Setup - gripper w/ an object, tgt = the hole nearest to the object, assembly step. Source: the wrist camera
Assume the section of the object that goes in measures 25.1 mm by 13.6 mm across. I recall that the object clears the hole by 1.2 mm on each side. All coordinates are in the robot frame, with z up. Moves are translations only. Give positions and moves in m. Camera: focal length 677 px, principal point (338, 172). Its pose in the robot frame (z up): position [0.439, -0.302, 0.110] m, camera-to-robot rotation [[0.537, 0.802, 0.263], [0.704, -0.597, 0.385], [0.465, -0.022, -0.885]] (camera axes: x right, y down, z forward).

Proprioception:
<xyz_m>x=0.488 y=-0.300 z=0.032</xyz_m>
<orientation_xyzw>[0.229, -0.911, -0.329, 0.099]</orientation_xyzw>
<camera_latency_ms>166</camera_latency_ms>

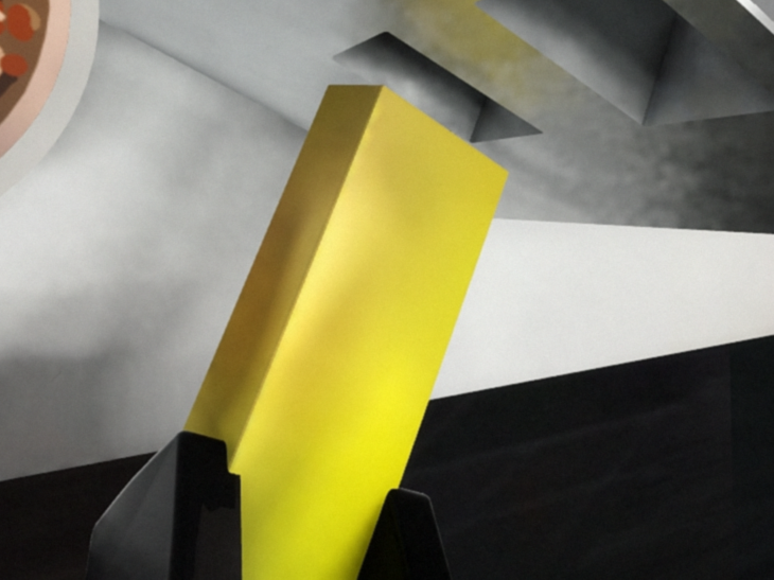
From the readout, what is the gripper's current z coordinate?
0.032

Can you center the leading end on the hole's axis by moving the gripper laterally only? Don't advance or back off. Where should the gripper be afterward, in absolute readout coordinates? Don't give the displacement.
x=0.488 y=-0.300 z=0.032

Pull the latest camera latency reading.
166 ms
